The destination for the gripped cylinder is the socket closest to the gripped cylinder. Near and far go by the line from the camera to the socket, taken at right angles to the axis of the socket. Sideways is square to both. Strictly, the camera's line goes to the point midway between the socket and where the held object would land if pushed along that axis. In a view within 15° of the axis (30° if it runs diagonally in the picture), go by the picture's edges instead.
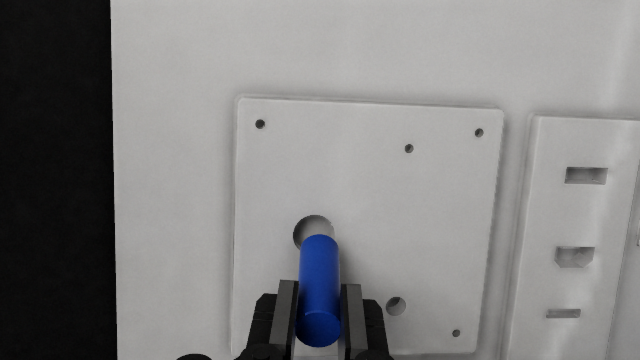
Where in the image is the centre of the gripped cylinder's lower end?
[319, 250]
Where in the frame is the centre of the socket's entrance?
[314, 235]
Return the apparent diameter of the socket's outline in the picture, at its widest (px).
42 px
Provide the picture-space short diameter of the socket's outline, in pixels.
39 px
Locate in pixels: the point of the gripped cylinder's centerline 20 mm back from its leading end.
[318, 279]
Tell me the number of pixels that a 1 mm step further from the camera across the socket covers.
2.3
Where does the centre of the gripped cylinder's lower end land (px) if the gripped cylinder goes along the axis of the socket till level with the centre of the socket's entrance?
[318, 248]
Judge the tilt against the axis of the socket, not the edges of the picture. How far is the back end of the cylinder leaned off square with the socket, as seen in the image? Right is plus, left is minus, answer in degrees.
-12.7°
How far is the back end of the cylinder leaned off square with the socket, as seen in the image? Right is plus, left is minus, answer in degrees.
-12.7°
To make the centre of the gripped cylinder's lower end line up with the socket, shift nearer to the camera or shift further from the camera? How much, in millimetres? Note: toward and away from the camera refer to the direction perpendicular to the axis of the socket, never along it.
Nearer, 6.1 mm
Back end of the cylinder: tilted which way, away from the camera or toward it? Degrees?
Away from the camera, 9.7°
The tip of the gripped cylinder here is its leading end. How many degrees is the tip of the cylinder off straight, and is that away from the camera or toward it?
9.7°, toward the camera
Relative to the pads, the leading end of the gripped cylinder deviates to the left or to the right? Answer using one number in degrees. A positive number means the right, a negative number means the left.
-0.6
